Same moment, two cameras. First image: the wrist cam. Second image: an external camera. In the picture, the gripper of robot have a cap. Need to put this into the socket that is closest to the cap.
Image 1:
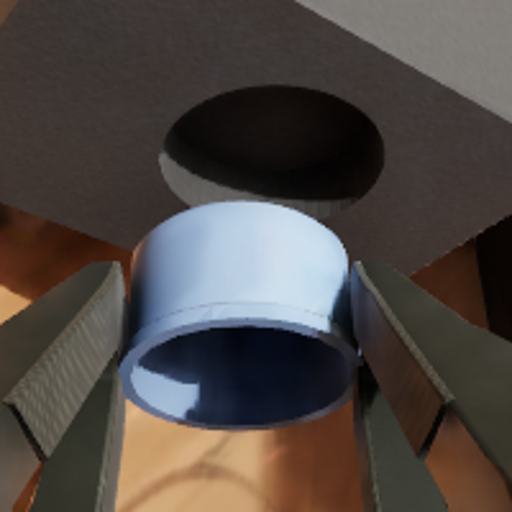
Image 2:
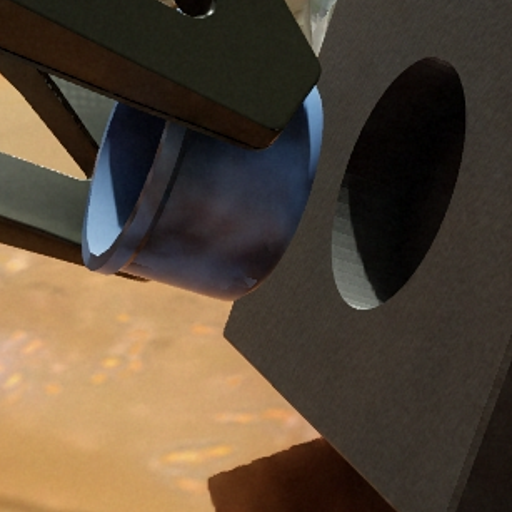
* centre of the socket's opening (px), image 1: (272, 162)
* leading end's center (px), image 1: (239, 257)
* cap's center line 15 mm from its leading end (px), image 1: (240, 347)
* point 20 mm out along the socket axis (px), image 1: (275, 271)
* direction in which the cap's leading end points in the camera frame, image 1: [-0.02, -0.79, 0.61]
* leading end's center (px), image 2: (272, 187)
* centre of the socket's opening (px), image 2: (393, 182)
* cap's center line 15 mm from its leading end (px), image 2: (167, 151)
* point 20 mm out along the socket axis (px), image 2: (259, 135)
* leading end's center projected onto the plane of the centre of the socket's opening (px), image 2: (372, 221)
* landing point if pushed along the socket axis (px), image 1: (239, 176)
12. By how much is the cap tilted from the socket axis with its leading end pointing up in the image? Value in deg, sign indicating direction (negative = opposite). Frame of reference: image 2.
-1
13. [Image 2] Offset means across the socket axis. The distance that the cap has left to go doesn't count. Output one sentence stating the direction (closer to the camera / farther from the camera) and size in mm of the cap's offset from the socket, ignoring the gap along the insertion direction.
The cap is 2.3 mm farther from the camera.
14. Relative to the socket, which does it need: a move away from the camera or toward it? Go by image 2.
toward
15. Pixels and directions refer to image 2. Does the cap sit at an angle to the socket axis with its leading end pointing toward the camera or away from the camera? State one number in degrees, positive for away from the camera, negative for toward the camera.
0
